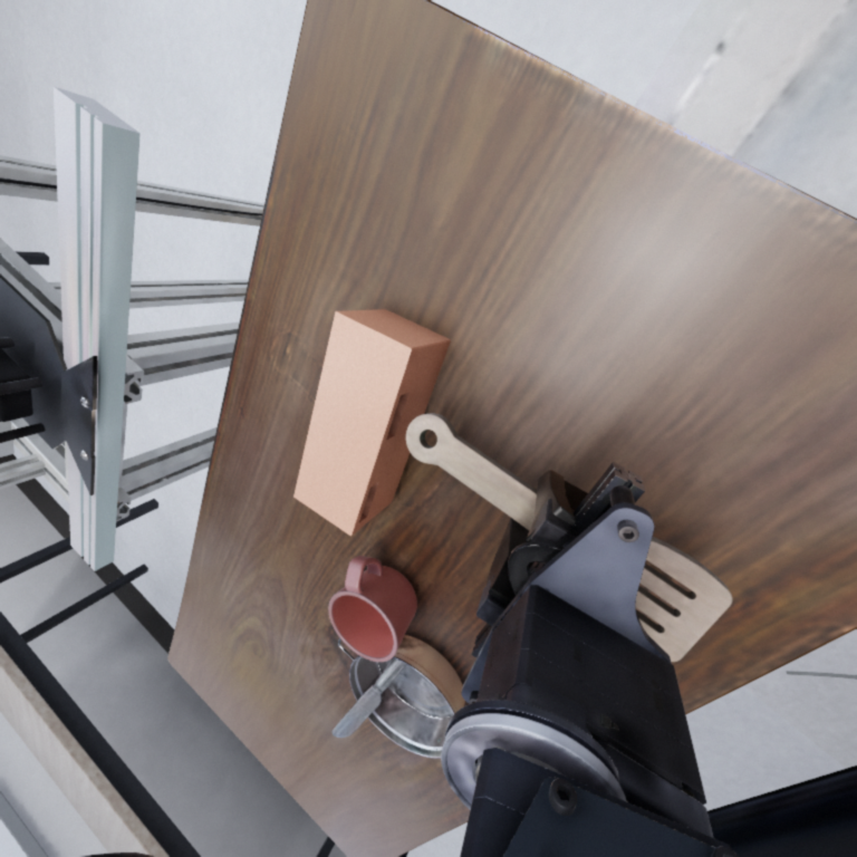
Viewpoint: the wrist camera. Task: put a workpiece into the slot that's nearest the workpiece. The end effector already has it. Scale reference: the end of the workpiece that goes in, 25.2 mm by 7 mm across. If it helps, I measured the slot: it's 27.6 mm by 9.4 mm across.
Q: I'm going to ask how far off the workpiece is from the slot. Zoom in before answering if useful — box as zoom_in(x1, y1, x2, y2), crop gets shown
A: zoom_in(310, 290, 590, 570)
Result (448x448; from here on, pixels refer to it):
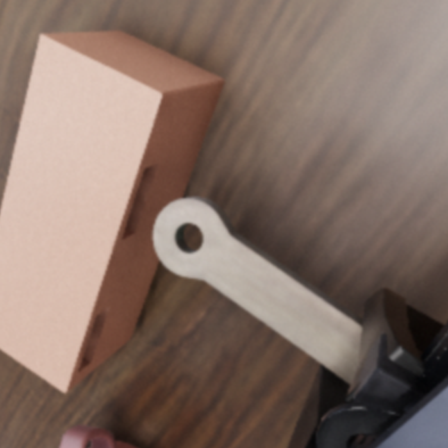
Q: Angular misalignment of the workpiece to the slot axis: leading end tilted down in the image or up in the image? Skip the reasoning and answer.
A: Up
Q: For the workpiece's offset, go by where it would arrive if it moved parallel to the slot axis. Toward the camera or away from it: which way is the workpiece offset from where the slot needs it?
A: Toward
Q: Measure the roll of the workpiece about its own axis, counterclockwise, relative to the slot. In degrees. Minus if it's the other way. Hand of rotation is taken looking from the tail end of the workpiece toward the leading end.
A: -11
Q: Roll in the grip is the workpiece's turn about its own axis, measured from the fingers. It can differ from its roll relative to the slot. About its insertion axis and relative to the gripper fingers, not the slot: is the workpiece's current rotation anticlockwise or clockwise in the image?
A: clockwise
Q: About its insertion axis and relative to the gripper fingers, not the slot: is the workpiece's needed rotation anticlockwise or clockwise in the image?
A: anticlockwise
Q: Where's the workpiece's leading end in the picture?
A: (162, 215)
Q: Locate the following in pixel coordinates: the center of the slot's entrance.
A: (139, 202)
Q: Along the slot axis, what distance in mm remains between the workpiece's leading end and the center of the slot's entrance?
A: 10.5 mm
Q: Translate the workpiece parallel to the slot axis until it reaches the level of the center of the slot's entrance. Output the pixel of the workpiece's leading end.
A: (135, 200)
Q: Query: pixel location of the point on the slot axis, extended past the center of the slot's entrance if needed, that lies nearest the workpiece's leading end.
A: (165, 216)
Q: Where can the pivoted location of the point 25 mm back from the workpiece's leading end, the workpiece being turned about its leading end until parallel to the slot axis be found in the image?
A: (228, 252)
